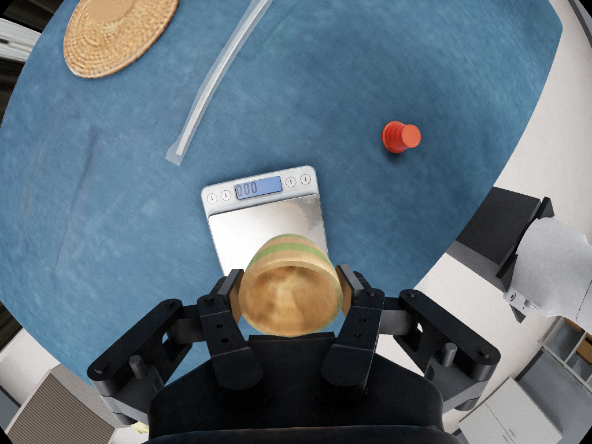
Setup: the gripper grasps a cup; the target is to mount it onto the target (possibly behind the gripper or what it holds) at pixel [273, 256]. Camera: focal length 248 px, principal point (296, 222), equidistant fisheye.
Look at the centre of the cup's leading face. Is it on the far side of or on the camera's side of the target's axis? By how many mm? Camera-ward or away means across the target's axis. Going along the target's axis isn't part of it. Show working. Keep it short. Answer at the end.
Leading end at (289, 263), target at (273, 256)
Gap along the axis ≈ 45.8 mm
Pushed straight on, it lands at (285, 240)
Its miss has a component of 14.1 px towards the camera
Scale that way ≈ 1.04 px/mm
Offset = 14.1 / 1.04 = 13.6 mm
Answer: camera's side, 13.6 mm
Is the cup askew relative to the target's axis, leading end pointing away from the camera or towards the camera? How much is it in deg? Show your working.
Leading end at (289, 263)
30 mm back along its center line: (290, 288)
If it were straight, that would be at (293, 284)
The difference has a component of 3.9 px away from the camera
At about 1.4 px/mm, that's 3.9 / 1.4 = 2.8 mm
Its back end leans asin(2.8 / 30) = 5° that way, so its leading end points towards the camera
Answer: towards, 5 degrees
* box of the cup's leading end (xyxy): [256, 232, 322, 289]
